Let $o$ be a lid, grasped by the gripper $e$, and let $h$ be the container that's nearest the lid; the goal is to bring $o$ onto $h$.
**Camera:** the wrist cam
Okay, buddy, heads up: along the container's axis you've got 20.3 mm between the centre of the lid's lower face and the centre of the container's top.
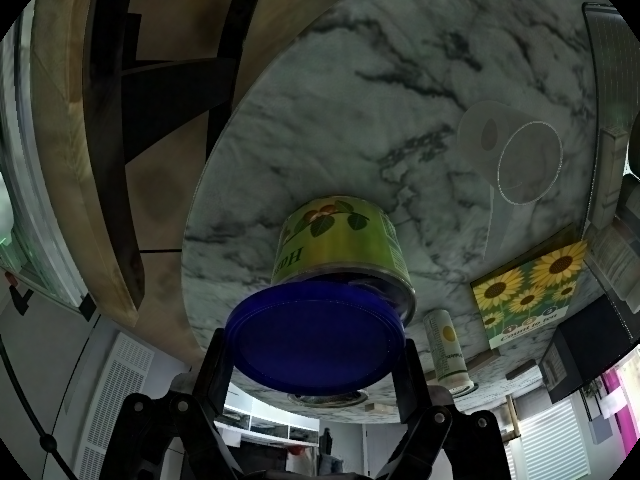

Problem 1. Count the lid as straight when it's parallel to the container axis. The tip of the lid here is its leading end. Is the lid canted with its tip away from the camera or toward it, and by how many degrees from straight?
Tip away from the camera, 8°
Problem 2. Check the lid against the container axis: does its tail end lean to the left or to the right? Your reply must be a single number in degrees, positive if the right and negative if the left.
1
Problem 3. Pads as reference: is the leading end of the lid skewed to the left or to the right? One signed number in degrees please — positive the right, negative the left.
0
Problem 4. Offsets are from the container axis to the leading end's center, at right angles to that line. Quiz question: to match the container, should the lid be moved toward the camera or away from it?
Away from it
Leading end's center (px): [313, 347]
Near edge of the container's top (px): [344, 264]
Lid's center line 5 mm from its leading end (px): [313, 356]
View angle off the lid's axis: 55 degrees
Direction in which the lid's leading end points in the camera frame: [0.01, -0.52, 0.85]
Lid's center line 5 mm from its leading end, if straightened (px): [313, 356]
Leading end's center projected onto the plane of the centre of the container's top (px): [314, 313]
